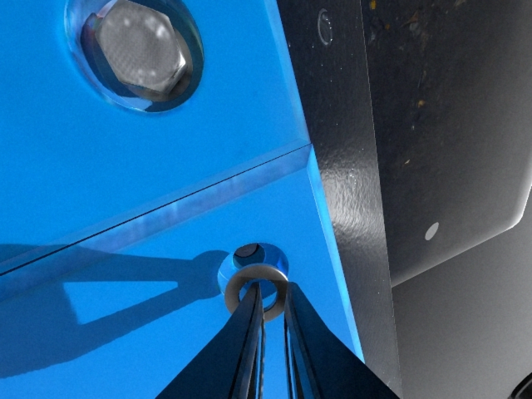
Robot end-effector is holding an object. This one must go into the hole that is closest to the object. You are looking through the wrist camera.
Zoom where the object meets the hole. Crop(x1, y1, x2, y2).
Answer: crop(200, 200, 340, 340)
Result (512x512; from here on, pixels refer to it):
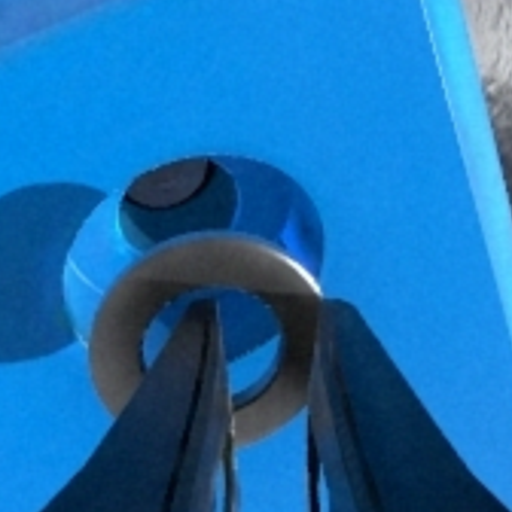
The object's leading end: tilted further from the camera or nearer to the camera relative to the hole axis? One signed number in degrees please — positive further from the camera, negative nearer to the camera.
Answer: 10
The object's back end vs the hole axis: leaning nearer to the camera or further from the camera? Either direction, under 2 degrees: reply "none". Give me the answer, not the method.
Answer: nearer
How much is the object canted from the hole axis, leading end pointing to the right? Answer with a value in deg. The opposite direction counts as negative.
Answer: 6
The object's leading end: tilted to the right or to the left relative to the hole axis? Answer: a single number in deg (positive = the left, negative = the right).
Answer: -6
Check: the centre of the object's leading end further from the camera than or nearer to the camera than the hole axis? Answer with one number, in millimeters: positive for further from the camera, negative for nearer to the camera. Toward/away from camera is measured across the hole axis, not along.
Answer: -5.9
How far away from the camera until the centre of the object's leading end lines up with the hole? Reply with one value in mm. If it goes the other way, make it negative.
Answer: 5.9
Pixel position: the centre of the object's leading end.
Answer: [211, 337]
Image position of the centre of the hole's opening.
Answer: [198, 271]
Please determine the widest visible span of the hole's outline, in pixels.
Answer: 267 px
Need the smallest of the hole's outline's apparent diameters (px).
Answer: 205 px
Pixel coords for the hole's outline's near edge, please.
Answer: [166, 164]
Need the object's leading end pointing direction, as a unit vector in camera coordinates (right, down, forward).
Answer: [-0.11, -0.20, 0.97]
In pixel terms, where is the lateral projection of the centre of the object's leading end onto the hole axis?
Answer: [228, 368]
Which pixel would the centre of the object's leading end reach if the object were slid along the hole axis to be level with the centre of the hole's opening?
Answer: [183, 243]
